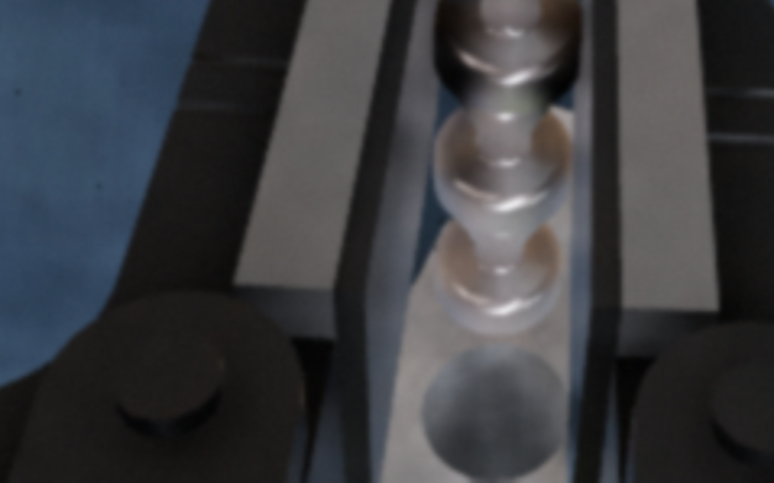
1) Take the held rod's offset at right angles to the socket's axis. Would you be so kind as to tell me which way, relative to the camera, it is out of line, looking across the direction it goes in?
Away from the camera
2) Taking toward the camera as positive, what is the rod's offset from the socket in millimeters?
-1.6 mm
